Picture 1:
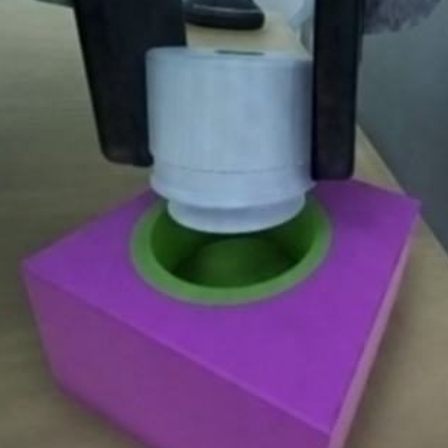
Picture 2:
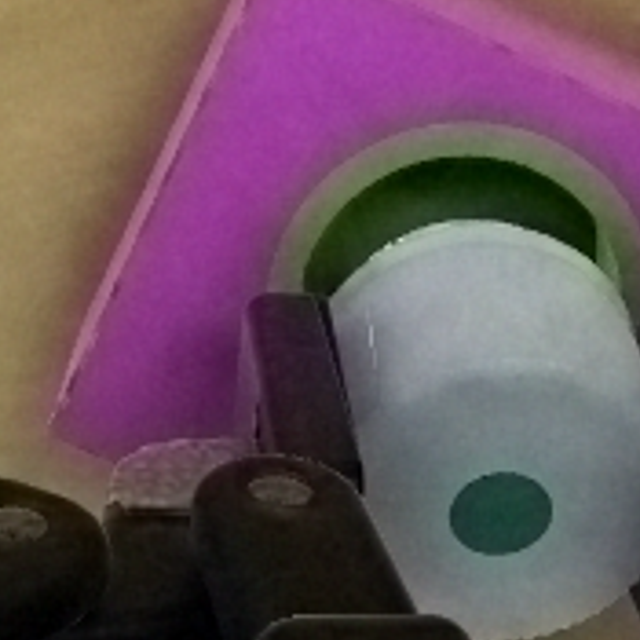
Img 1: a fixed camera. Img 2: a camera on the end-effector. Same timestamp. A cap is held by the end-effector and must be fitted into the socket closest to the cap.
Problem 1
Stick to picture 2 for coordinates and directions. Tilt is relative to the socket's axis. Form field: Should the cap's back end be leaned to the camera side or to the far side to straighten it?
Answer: The back end should be leaned 11.0° to the camera side.
